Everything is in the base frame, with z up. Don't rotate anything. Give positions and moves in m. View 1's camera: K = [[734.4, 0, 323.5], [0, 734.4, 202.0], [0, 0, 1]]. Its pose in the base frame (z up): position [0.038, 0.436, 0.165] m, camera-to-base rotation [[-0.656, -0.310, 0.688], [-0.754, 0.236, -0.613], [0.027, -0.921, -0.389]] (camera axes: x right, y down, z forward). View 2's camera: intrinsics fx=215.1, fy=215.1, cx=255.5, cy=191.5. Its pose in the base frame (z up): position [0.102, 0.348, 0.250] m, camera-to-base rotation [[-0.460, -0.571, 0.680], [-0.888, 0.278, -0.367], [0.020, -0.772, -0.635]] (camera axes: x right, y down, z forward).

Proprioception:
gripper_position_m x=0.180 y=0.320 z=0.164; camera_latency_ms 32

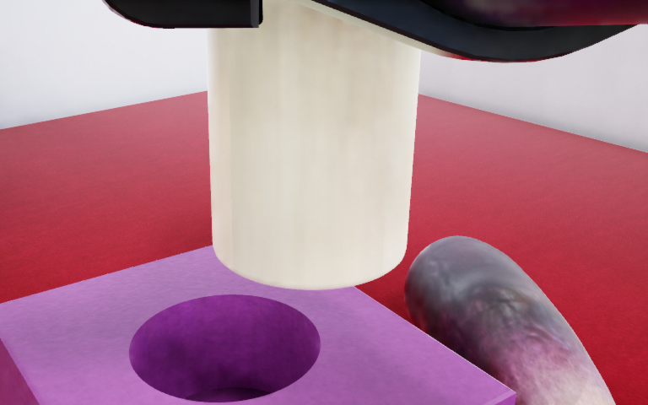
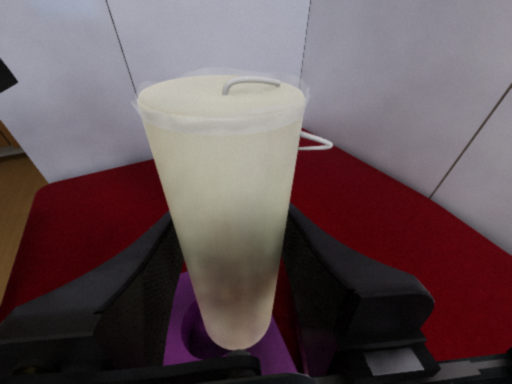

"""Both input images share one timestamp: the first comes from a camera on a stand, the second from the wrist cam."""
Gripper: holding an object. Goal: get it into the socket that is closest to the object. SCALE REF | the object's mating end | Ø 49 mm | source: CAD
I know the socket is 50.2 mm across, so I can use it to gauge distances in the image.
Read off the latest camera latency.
32 ms

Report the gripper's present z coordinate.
0.164

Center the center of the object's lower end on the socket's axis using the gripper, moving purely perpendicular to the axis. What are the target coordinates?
x=0.192 y=0.338 z=0.164
